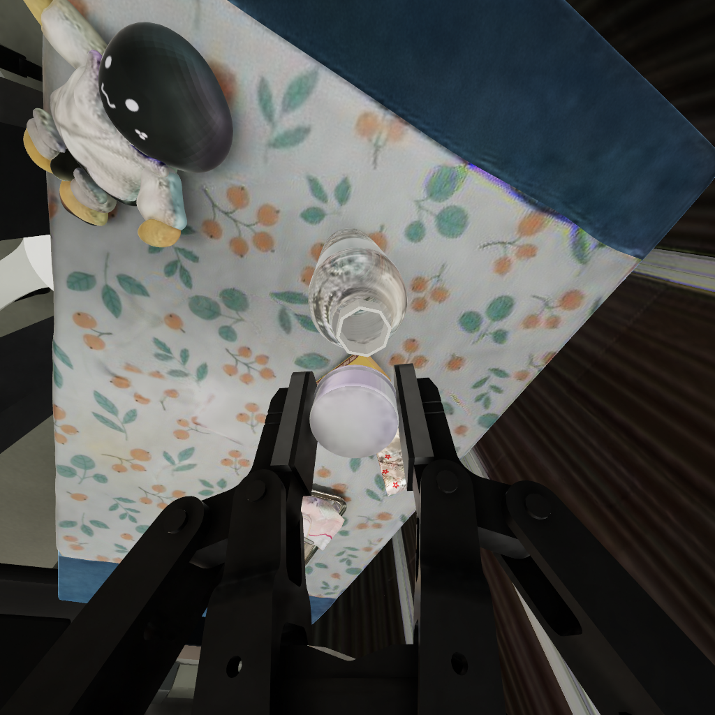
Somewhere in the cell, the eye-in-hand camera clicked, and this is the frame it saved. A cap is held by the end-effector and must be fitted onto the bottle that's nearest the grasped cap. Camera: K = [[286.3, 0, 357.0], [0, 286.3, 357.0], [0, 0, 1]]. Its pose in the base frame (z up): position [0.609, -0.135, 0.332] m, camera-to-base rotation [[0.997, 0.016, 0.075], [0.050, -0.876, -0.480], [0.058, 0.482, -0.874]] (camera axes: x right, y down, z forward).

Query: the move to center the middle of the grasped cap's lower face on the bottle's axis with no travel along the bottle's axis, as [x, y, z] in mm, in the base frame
[5.0, 13.0, 0.0]
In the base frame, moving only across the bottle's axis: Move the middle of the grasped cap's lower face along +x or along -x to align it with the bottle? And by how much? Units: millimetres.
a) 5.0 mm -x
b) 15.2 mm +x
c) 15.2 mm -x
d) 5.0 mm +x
d
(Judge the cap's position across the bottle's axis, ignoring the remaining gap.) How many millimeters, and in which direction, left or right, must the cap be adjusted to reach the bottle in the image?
7.1 mm, right
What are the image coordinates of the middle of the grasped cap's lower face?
(355, 402)
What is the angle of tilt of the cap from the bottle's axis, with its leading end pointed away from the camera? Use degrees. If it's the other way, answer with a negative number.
6
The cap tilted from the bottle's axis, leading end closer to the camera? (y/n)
No
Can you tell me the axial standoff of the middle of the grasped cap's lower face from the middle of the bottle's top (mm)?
35.2 mm
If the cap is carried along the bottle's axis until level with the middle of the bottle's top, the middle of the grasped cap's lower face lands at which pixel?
(351, 357)
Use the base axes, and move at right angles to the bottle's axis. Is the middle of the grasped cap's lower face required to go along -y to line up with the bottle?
No
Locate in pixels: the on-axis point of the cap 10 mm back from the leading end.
(354, 418)
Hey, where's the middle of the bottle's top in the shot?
(363, 332)
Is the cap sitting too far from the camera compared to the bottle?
Yes
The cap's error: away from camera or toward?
Away from the camera.
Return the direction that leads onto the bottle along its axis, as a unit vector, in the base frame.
[0.00, 0.00, -1.00]
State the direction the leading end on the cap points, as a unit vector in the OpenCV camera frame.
[0.03, -0.40, 0.92]
